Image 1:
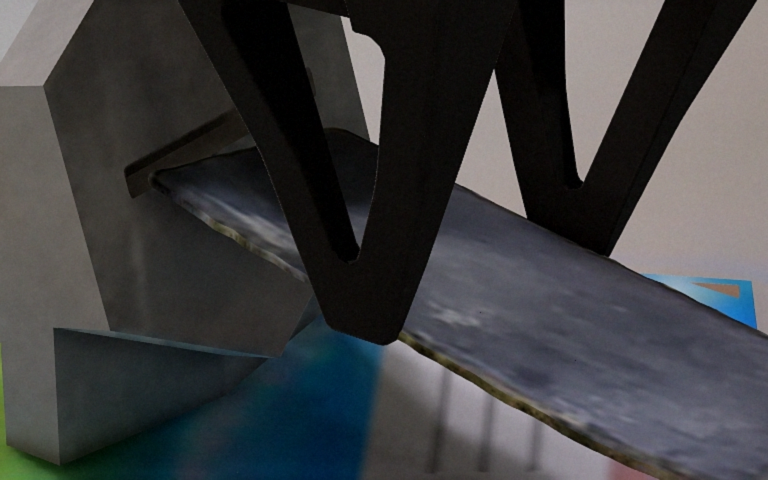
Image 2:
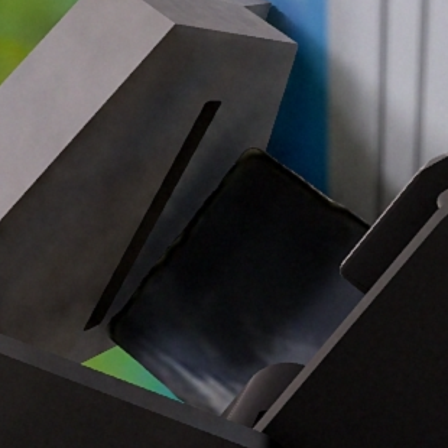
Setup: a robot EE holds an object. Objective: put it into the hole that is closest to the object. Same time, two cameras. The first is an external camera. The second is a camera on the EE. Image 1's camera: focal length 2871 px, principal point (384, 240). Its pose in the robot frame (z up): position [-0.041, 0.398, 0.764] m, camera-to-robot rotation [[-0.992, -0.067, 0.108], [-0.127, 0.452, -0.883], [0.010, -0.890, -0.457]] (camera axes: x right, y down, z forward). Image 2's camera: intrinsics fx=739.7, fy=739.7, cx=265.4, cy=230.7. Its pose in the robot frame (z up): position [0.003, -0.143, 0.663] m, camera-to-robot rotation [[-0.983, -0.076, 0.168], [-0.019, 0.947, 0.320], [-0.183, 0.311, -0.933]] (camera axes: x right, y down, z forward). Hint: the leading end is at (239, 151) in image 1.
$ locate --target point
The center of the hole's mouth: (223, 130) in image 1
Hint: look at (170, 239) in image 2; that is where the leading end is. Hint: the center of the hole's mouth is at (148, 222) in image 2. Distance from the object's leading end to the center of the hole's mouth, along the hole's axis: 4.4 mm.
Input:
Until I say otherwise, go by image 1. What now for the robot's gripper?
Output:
Tilt the object's tail end 21.5° toward the top of the picture, pivoting on its leading end. Roll it 8.9° anticlockwise, as seen from its tail end. Move the object 4.1 mm toward the top of the picture. Then slide it straight in.
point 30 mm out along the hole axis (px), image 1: (342, 129)
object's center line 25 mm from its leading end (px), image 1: (332, 200)
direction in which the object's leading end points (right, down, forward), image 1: [-0.72, -0.38, 0.57]
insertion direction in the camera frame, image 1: [-0.77, -0.02, 0.63]
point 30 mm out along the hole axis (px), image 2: (263, 316)
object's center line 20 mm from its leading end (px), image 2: (249, 297)
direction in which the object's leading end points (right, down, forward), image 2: [-0.79, -0.60, -0.12]
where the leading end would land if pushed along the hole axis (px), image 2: (154, 227)
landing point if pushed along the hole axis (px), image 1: (222, 151)
